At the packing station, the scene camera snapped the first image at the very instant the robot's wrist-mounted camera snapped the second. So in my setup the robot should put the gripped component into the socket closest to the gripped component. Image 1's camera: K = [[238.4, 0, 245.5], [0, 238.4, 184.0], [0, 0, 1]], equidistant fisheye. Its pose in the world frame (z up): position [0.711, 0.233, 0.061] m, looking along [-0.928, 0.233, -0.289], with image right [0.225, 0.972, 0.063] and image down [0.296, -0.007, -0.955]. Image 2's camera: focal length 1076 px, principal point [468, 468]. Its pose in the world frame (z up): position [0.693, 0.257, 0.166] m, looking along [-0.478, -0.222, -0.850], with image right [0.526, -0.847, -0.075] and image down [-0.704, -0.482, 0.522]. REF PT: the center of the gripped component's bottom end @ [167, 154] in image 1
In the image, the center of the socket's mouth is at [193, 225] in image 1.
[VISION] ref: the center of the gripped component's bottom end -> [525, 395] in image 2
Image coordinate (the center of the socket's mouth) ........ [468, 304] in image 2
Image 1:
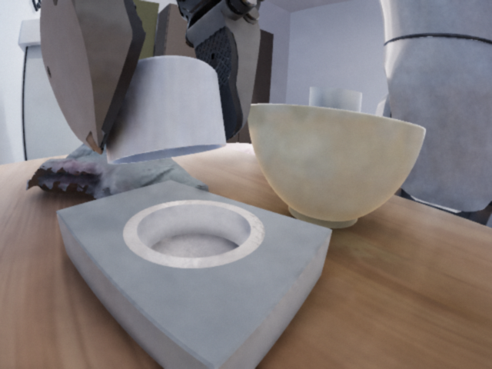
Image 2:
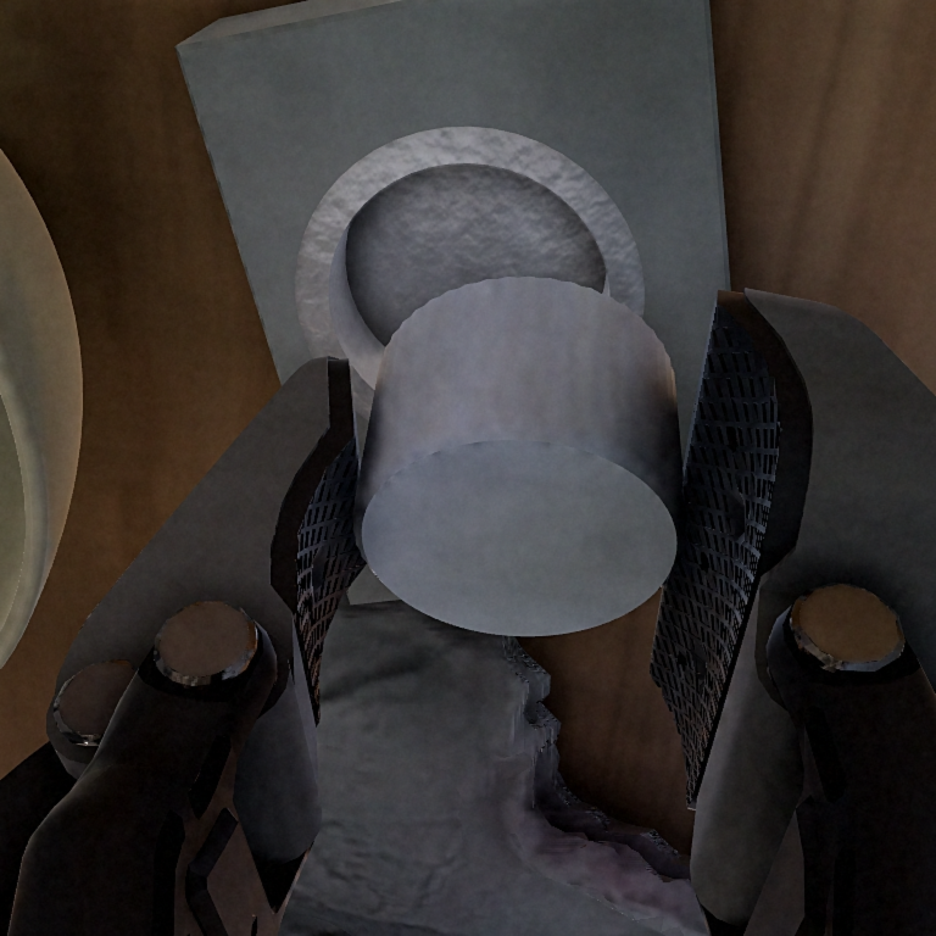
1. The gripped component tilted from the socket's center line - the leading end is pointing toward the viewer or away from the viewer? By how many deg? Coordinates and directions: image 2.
16° toward
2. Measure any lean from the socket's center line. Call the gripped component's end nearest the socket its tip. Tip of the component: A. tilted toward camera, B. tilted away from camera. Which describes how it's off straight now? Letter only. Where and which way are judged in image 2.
A
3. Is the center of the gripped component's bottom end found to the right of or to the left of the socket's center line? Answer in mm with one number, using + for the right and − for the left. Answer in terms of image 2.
9.0
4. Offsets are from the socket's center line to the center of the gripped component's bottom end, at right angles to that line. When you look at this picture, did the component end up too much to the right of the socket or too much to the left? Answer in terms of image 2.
right
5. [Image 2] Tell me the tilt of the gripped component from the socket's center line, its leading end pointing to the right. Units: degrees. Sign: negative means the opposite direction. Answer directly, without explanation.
-2
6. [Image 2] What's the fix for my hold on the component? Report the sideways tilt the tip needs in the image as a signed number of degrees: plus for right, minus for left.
2°
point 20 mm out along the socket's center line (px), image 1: [193, 170]
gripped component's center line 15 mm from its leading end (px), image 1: [161, 106]
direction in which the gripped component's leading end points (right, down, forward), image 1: [0.14, 0.99, 0.10]
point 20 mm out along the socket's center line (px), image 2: [456, 365]
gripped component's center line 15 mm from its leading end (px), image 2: [520, 486]
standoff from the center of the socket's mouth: 26.0 mm
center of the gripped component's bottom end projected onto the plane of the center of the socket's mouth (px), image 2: [530, 311]
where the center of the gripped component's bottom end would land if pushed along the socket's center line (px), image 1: [170, 231]
